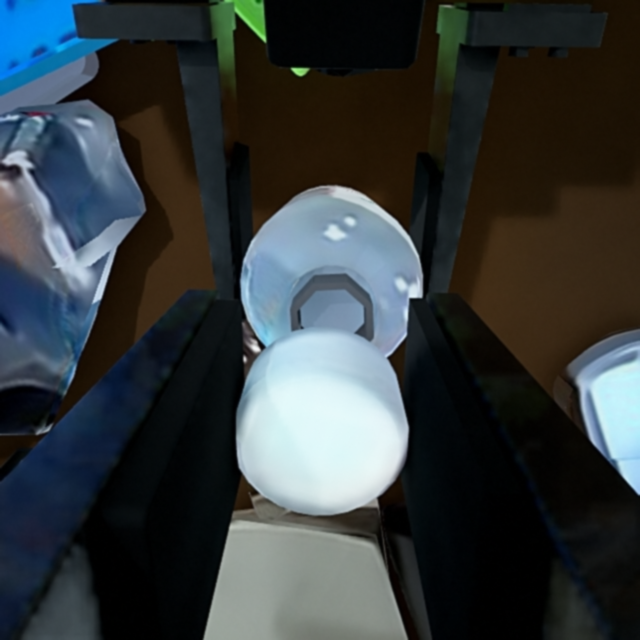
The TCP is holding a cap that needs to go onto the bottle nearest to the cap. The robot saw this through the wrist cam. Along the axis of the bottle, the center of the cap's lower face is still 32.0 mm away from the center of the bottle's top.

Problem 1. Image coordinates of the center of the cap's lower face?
(321, 399)

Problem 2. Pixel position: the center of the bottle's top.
(332, 324)

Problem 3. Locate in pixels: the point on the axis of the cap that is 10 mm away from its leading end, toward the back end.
(320, 436)

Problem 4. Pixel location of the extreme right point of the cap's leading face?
(399, 399)

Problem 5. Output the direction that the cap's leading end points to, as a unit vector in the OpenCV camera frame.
[0.02, -0.34, 0.94]

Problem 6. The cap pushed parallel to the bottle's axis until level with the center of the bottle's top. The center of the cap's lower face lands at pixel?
(323, 334)

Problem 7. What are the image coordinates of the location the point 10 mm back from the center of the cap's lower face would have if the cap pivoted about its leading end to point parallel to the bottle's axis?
(321, 431)

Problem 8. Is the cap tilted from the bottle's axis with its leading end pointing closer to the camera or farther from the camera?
Closer

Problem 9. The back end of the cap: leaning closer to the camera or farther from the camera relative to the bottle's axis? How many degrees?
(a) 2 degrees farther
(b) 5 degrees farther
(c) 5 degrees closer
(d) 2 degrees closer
b

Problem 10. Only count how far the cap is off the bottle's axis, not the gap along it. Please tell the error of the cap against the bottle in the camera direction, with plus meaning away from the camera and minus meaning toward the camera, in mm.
+2.0 mm

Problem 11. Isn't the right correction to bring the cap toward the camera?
Yes
